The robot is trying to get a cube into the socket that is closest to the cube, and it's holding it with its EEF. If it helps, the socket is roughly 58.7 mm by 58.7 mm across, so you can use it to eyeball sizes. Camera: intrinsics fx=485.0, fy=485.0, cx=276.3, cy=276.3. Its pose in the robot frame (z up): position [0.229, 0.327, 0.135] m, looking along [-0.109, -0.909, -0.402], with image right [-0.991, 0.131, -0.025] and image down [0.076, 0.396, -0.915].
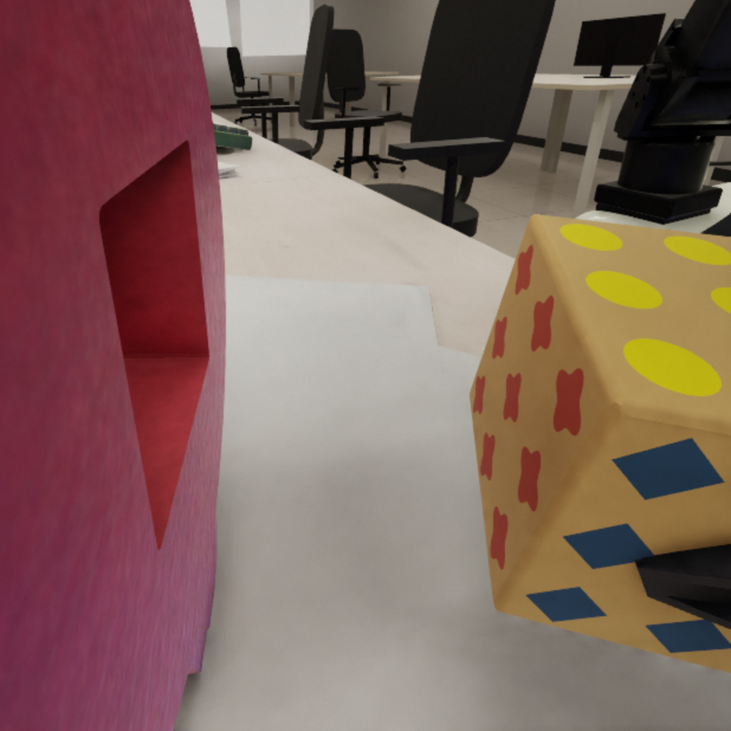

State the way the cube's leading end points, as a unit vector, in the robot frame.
[0.93, -0.36, 0.09]

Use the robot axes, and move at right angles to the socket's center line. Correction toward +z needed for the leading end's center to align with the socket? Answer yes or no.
yes

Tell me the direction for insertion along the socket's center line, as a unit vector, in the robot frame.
[0.99, -0.15, 0.00]

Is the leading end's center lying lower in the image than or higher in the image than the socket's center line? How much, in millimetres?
lower, 17.3 mm

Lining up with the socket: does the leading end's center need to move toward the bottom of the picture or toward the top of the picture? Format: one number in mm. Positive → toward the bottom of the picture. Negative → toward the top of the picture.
-17.3

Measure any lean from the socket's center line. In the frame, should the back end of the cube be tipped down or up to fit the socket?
up

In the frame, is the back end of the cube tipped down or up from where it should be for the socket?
down

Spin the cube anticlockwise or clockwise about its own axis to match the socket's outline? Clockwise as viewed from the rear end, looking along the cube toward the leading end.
clockwise

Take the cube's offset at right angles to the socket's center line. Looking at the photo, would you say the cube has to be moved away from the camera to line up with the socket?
No

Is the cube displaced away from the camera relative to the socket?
Yes

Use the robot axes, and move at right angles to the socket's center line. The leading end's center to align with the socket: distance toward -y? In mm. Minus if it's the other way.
1.6

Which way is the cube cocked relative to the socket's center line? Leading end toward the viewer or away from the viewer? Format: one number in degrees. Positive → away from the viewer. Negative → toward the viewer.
7.9
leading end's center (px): (511,396)
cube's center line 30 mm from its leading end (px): (676,427)
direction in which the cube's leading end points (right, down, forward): [-0.97, -0.15, 0.19]
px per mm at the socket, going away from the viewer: 1.3
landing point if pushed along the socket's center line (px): (184,400)
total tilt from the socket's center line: 13.5°
